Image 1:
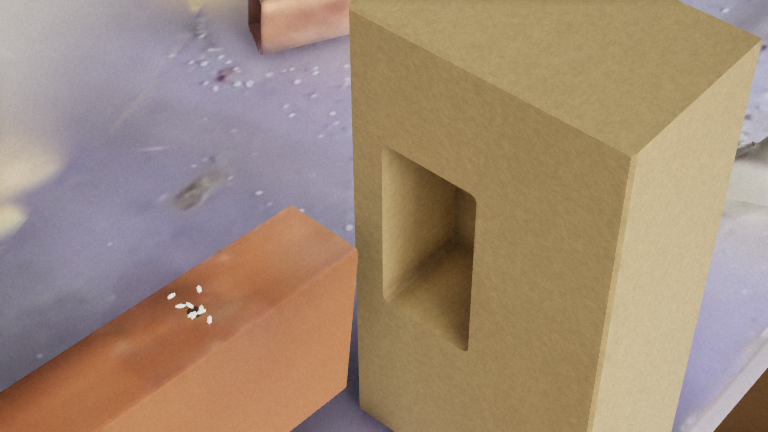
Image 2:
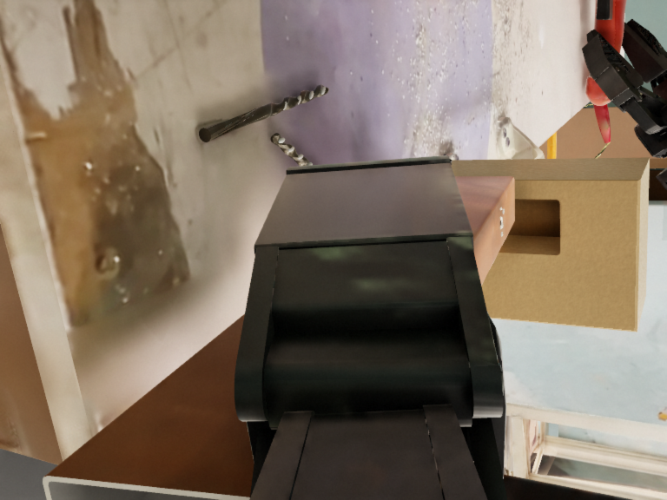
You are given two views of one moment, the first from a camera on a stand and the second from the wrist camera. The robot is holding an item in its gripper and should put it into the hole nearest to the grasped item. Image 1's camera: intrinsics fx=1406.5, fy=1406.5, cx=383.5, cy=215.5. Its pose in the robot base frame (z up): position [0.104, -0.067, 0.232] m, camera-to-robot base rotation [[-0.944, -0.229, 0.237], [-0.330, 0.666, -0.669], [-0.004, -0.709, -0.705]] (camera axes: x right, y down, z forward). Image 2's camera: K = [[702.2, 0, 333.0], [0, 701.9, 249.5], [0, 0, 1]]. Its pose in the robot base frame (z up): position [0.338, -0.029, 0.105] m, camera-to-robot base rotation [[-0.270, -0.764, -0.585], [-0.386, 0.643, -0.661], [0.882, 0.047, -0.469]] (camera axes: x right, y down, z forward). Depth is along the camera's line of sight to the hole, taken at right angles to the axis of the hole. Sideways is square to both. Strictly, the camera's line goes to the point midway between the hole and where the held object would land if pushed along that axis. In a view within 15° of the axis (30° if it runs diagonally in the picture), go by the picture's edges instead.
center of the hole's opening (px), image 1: (426, 252)
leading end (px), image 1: (318, 299)
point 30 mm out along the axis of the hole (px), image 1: (323, 341)
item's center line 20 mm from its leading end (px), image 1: (247, 350)
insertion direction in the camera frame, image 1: [0.65, -0.54, 0.53]
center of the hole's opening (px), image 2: (503, 226)
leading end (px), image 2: (462, 199)
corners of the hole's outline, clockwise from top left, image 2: (449, 198), (559, 199), (560, 255), (452, 250)
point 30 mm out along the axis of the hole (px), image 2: (482, 249)
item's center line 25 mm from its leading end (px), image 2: (447, 217)
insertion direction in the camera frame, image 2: [0.46, -0.32, 0.83]
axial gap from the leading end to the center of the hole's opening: 15.6 mm
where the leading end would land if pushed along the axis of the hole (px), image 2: (473, 189)
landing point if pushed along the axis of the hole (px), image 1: (369, 256)
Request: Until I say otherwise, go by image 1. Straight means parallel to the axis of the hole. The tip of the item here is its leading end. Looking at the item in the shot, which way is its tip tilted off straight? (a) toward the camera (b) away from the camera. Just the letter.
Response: b
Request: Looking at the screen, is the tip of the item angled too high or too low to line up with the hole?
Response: Too low
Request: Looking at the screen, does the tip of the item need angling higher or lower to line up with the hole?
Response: Higher
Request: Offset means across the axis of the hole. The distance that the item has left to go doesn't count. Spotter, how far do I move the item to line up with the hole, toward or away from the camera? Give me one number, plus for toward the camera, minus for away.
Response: +17.8 mm
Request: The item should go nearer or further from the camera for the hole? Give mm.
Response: Nearer, 17.8 mm.
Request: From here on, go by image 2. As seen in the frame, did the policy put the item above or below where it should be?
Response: Above
